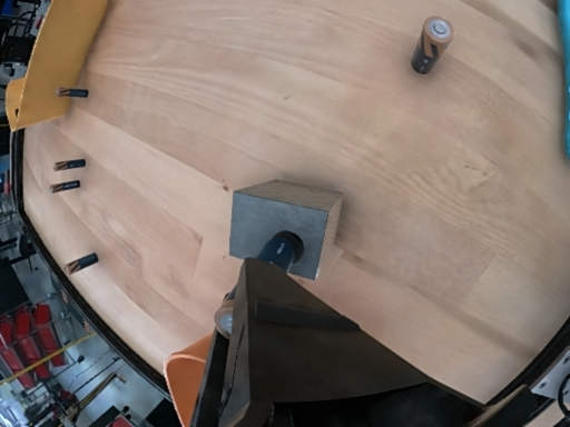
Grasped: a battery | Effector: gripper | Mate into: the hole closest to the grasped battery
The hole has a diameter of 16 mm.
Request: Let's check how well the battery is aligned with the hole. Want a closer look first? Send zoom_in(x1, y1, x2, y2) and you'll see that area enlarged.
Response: zoom_in(220, 190, 340, 310)
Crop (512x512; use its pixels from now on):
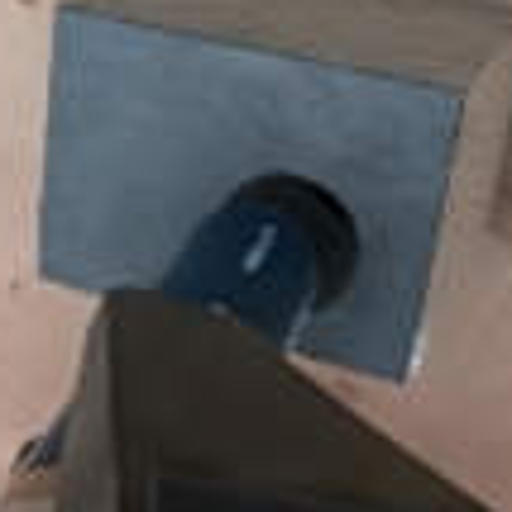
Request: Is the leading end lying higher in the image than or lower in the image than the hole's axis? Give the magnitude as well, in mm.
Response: Lower, 1.1 mm
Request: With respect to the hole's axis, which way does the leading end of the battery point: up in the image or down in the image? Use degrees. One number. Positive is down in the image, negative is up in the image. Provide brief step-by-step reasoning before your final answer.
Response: Leading end at [252, 265]
10 mm back along its center line: [225, 311]
If it were straight, that would be at [214, 302]
The difference has a component of 7.4 px down in the image
At about 9.59 px/mm, that's 7.4 / 9.59 = 0.8 mm
Its tail end leans asin(0.8 / 10) = 5° that way, so its leading end points up in the image
So: -5
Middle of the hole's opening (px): [286, 245]
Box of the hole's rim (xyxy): [214, 172, 360, 315]
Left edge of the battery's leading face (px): [185, 259]
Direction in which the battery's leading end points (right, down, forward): [0.23, -0.30, 0.93]
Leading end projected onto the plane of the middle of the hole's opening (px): [264, 252]
